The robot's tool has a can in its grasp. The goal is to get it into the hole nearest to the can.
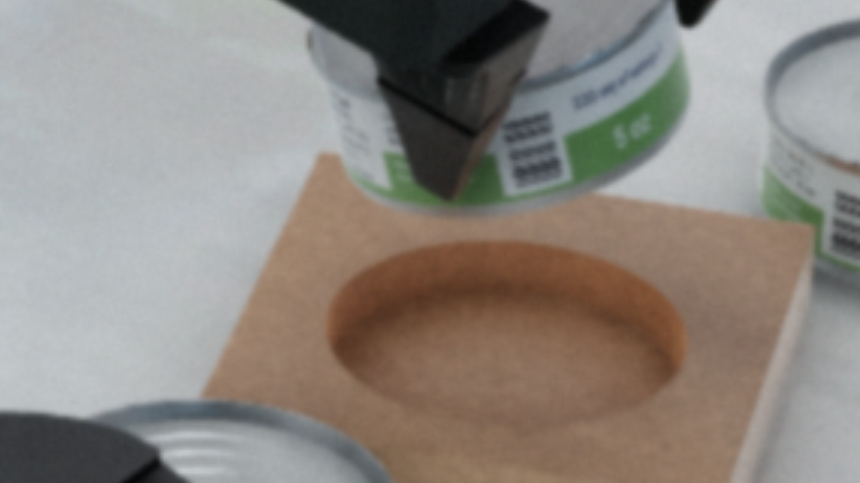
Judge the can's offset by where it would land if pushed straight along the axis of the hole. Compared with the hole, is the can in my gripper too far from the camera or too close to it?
It's too far from the camera.

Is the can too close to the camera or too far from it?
Too far

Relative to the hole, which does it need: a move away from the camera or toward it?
toward

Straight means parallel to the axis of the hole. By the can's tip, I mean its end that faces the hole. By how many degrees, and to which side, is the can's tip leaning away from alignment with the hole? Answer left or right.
15 degrees, right

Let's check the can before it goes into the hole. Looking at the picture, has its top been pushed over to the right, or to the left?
Left
